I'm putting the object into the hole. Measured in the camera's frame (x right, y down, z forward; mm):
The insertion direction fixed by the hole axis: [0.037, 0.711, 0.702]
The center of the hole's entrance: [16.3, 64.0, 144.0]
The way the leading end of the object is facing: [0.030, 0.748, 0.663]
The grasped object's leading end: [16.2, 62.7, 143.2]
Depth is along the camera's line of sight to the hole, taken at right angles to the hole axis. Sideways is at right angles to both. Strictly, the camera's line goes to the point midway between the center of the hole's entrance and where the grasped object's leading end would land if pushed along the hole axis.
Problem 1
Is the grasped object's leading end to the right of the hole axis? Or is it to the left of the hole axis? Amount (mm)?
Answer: 0 mm
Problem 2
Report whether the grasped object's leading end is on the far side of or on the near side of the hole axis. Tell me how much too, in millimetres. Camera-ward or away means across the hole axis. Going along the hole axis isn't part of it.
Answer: 0 mm
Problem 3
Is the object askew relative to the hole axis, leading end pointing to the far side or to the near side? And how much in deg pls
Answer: Near side, 3°
